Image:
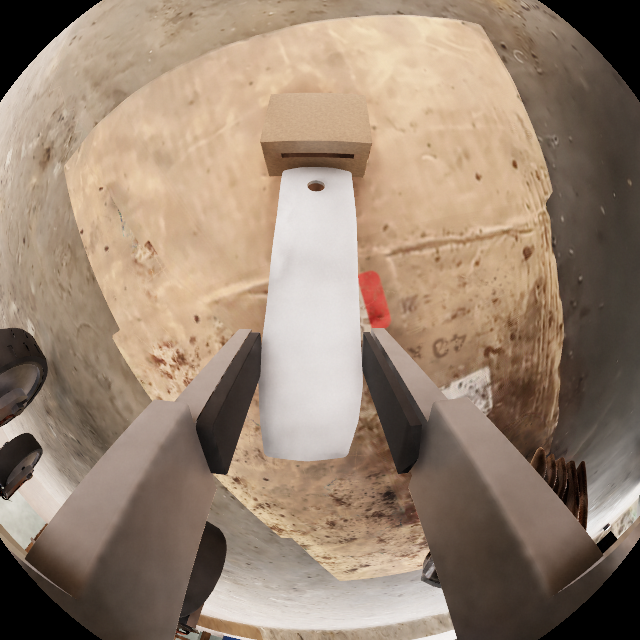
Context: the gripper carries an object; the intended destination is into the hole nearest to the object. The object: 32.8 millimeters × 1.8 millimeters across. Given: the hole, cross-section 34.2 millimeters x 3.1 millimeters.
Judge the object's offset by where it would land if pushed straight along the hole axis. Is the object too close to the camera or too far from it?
Too far
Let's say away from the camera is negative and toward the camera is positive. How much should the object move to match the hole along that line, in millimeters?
+6.8 mm
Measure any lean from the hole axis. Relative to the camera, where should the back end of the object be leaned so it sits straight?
Away from the camera
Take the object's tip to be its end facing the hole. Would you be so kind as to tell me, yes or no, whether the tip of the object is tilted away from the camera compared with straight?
Yes
